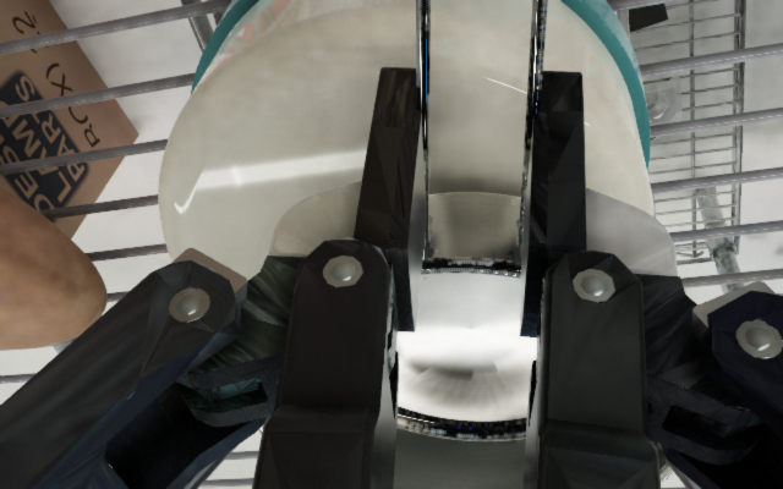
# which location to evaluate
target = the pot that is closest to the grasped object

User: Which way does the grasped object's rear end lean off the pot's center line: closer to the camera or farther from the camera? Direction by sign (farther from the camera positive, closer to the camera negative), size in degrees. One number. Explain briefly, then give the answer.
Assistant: Leading end at [471, 325]
20 mm back along its center line: [468, 392]
If it were straight, that would be at [467, 389]
The difference has a component of 3.6 px farther from the camera
At about 2.88 px/mm, that's 3.6 / 2.88 = 1.2 mm
Its rear end leans asin(1.2 / 20) = 3° that way, so its leading end points closer to the camera
Final answer: 3
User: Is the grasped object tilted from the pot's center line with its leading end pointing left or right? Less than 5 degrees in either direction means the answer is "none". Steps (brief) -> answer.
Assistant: Leading end at [471, 325]
20 mm back along its center line: [468, 392]
If it were straight, that would be at [467, 389]
The difference has a component of 1.9 px right
At about 4.48 px/mm, that's 1.9 / 4.48 = 0.4 mm
Its rear end leans asin(0.4 / 20) = 1° that way, so its leading end points left
Final answer: none
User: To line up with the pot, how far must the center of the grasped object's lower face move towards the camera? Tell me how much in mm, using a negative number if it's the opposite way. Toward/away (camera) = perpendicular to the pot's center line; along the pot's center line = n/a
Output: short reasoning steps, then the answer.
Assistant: Leading end at [471, 325], pot at [392, 266]
Gap along the axis ≈ 3.6 mm
Pushed straight on, it lands at [472, 314]
Its miss has a component of 38.0 px farther from the camera
Scale that way ≈ 2.99 px/mm
Offset = 38.0 / 2.99 = 12.7 mm
Final answer: 12.7
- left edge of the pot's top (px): [167, 238]
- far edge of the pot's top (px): [382, 409]
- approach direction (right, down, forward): [0.12, -0.64, 0.75]
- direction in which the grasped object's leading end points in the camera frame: [0.10, -0.69, 0.71]
